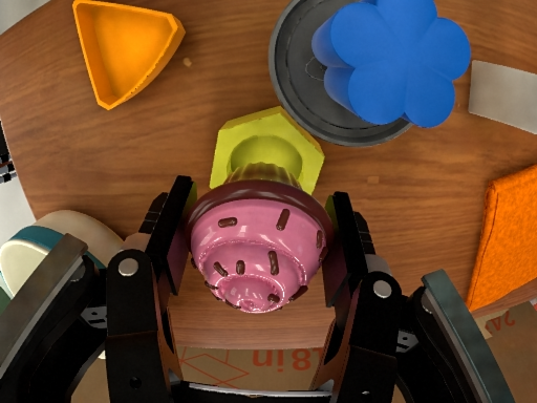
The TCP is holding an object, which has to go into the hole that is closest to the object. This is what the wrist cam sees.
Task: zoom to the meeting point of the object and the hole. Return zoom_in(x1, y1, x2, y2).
zoom_in(170, 90, 460, 380)
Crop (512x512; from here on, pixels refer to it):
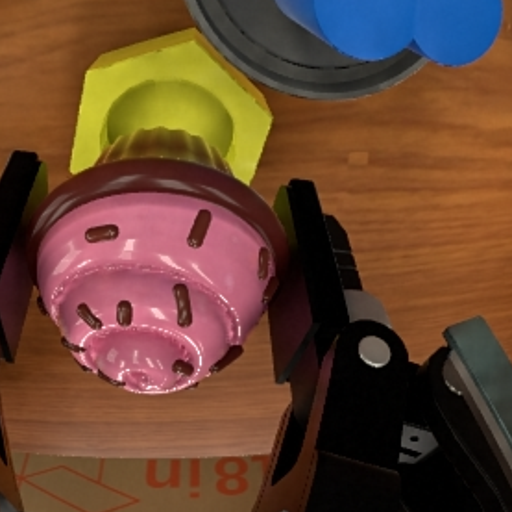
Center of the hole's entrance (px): [167, 144]
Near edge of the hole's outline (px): [176, 77]
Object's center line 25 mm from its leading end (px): [156, 265]
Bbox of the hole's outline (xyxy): [99, 77, 236, 205]
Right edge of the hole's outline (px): [236, 153]
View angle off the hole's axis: 22°
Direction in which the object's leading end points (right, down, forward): [0.03, -0.66, 0.75]
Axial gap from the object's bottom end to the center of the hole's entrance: 29.8 mm
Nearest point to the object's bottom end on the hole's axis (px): [161, 192]
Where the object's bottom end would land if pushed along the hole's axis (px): [168, 137]

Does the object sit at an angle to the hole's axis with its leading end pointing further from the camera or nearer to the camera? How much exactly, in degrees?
Nearer, 13°

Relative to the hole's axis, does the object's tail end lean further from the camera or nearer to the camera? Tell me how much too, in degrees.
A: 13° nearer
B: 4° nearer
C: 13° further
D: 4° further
C

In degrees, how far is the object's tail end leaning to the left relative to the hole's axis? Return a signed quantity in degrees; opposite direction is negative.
-2

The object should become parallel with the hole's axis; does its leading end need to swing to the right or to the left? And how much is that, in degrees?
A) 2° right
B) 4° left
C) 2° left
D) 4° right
A

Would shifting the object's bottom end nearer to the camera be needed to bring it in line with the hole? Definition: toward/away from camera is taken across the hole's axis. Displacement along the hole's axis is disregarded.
No

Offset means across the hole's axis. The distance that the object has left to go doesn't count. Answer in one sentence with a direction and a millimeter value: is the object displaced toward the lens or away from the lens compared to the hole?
It is displaced 2.2 mm toward the lens.
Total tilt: 13°
